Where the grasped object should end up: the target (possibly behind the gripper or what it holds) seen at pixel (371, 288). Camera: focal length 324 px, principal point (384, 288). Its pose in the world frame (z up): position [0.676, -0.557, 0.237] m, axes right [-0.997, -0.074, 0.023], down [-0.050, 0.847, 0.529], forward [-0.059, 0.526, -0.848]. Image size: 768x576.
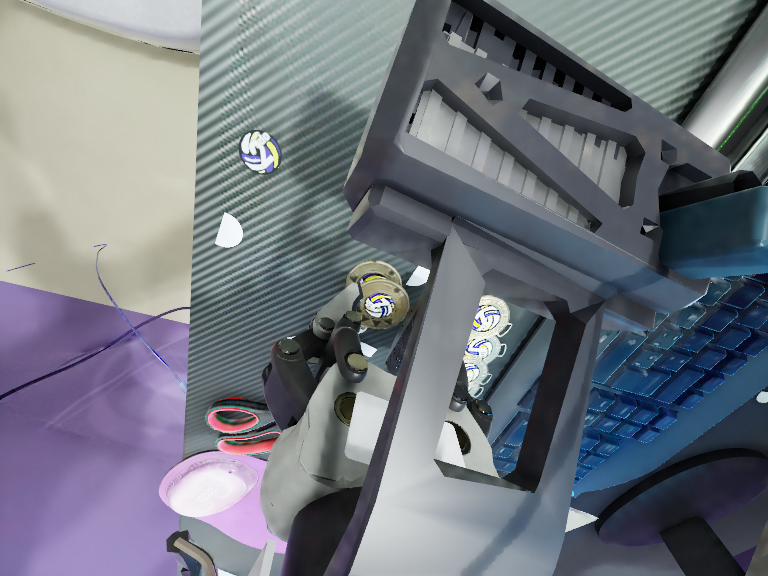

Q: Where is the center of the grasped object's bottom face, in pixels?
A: (377, 305)
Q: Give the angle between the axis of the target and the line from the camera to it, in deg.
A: 32
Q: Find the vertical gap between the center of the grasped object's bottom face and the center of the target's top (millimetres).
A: 12
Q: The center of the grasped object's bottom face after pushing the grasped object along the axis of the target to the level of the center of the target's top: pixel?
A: (377, 295)
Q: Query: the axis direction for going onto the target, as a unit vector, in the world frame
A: [0.00, 0.00, -1.00]
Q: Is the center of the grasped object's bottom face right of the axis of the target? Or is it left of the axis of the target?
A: Right
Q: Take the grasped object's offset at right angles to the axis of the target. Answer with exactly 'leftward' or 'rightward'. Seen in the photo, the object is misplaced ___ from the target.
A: rightward
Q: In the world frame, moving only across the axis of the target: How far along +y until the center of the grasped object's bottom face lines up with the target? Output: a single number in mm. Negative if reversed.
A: -5
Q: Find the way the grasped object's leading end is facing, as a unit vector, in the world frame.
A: [0.00, 0.00, -1.00]
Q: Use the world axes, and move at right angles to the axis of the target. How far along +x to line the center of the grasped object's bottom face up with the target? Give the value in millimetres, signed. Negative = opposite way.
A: 4
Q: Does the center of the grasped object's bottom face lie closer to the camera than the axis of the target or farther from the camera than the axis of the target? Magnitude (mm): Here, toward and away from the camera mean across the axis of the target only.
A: 5 mm farther
